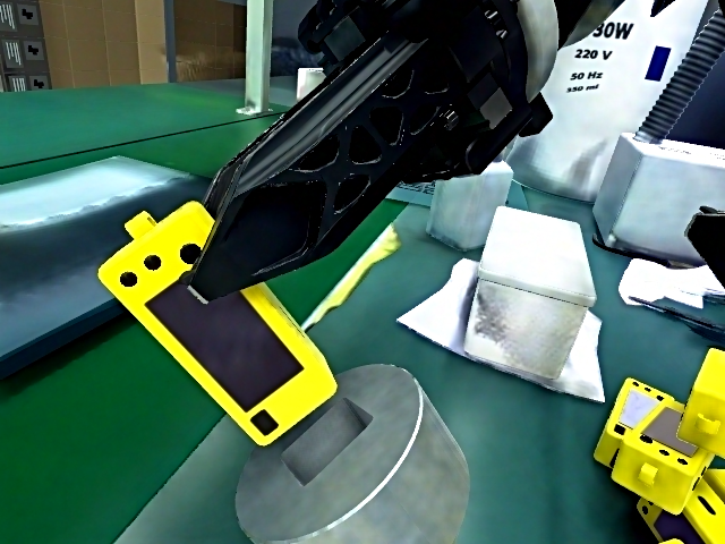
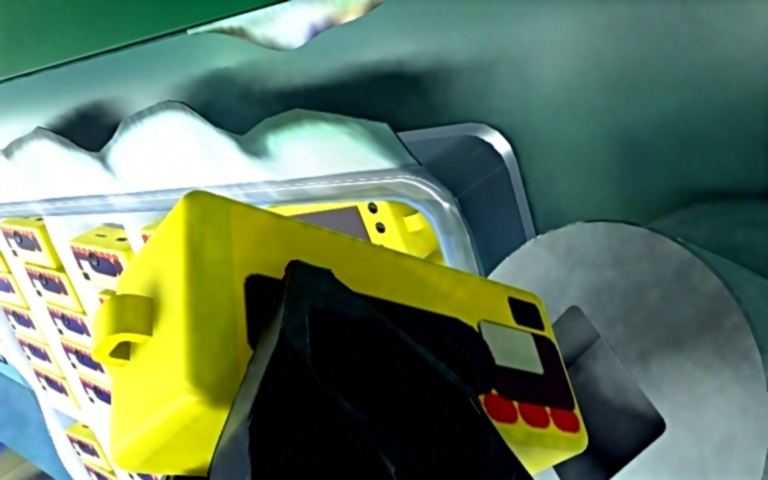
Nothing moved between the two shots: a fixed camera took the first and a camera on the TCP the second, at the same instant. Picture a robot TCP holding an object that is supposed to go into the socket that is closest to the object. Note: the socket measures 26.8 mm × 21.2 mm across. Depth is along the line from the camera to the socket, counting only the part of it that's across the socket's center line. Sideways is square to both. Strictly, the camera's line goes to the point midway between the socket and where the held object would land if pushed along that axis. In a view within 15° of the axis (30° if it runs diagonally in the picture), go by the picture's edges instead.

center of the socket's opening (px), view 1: (325, 438)
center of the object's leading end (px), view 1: (297, 402)
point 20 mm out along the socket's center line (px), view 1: (287, 388)
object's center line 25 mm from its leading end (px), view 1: (242, 339)
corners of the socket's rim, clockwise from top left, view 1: (278, 456), (344, 396), (375, 418), (302, 489)
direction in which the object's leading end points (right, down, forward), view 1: [0.54, 0.77, 0.34]
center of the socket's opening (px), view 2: (575, 400)
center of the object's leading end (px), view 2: (520, 393)
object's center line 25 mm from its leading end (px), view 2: (398, 370)
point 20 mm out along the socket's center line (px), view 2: (499, 390)
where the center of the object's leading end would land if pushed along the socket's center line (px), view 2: (575, 400)
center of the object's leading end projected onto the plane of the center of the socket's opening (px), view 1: (325, 438)
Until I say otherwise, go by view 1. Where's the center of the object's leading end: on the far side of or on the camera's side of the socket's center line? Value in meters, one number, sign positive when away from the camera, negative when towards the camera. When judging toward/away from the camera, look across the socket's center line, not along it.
-0.0001
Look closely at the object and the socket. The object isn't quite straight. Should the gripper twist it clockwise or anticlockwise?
anticlockwise
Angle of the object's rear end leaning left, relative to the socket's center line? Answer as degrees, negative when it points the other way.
3
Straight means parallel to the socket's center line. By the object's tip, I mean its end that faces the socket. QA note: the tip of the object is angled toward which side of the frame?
Right
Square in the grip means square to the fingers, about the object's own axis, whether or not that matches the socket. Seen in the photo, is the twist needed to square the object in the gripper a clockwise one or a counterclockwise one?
It's a counterclockwise twist.
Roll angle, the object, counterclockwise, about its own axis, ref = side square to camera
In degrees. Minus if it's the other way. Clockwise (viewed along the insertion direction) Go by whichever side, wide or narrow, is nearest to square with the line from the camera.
-13
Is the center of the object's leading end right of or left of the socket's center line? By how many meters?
0.0001 m left
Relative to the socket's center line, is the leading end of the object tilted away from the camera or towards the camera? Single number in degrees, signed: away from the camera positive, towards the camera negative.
1
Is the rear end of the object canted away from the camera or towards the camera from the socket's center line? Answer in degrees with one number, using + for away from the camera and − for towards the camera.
-1
